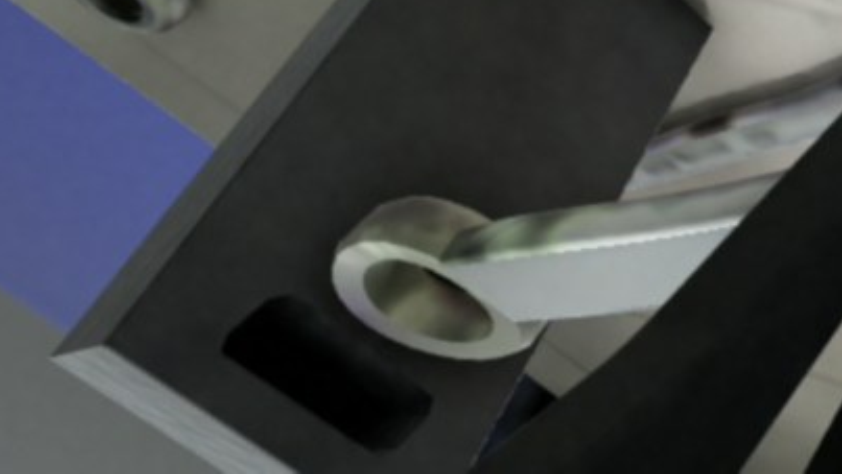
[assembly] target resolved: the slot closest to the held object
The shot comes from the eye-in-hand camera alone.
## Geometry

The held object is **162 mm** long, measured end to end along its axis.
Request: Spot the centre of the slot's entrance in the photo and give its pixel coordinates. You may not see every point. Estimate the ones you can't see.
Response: (334, 373)
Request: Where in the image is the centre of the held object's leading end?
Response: (370, 293)
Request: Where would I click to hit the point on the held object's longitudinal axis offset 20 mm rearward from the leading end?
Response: (501, 264)
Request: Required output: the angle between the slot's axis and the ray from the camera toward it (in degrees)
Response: 23.2
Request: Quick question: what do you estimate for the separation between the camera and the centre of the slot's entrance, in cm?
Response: 16.4 cm
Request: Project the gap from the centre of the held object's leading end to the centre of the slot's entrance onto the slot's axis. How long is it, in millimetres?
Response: 7.3 mm
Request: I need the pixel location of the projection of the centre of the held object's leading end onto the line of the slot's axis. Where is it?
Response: (361, 370)
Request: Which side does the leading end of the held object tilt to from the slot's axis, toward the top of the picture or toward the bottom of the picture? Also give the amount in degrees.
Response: 0.9° down
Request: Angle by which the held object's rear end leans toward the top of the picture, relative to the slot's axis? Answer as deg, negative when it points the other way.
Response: 0.9
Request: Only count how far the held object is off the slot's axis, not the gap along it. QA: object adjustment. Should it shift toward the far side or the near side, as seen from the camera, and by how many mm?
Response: Near side, 2.1 mm
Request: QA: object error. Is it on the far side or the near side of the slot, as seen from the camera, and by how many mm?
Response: Far side, 2.1 mm
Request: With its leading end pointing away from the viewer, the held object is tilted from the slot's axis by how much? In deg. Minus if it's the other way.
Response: -17.5
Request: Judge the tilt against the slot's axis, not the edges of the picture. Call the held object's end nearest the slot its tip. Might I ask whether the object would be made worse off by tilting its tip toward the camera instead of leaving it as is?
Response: Yes
